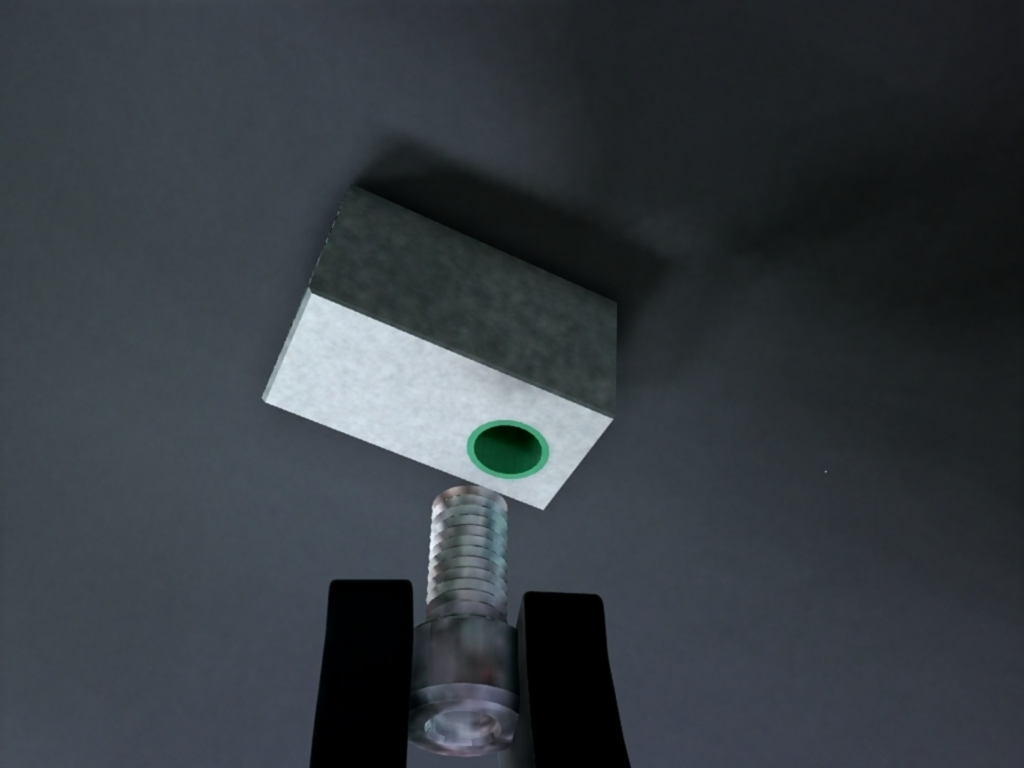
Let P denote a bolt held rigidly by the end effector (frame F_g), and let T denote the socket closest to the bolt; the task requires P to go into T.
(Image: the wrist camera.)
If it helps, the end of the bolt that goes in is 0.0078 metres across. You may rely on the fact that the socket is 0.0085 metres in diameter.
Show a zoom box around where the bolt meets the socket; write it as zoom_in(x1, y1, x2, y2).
zoom_in(160, 138, 790, 768)
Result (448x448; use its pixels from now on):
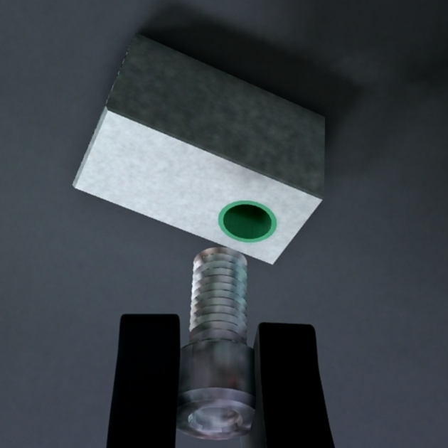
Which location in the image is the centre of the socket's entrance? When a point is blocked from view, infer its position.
[247, 222]
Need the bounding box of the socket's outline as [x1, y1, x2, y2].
[222, 204, 271, 239]
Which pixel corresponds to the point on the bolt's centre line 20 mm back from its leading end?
[216, 388]
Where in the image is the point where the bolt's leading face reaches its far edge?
[218, 279]
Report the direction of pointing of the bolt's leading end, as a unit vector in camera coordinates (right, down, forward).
[0.00, -0.71, 0.70]
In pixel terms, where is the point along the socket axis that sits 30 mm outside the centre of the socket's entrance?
[228, 369]
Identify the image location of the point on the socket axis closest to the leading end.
[237, 303]
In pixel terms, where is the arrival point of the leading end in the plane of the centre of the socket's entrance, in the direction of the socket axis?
[233, 182]
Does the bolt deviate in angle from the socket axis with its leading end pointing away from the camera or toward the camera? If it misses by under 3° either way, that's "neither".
toward
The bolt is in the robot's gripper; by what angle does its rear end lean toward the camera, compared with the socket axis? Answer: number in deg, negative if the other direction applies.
-4
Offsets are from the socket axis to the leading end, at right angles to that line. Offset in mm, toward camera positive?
9 mm
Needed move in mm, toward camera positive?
-9 mm
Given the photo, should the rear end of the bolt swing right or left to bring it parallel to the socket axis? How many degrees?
left, 6°
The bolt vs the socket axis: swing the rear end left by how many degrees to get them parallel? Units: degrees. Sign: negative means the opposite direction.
6
